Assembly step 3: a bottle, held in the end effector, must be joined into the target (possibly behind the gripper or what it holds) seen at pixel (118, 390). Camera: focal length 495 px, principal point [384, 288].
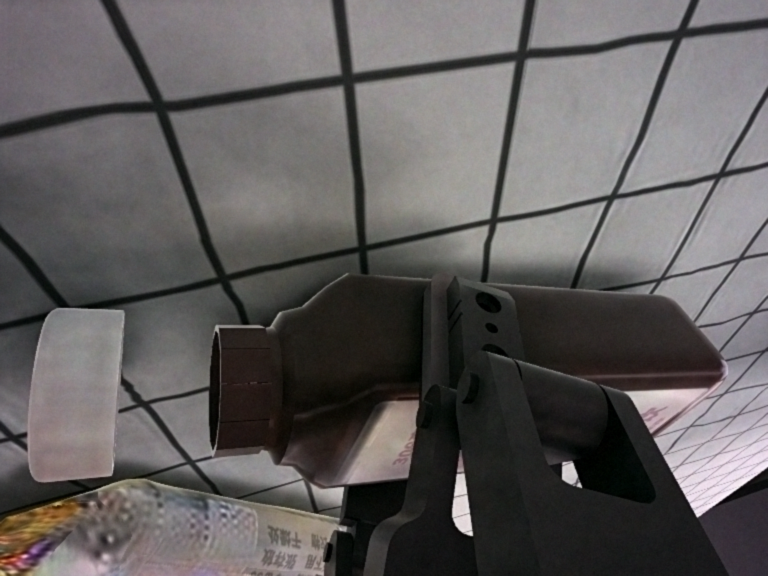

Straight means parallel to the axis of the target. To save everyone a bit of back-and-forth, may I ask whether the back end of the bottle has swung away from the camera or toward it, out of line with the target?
Toward
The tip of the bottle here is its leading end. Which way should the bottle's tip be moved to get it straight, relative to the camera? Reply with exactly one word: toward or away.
toward
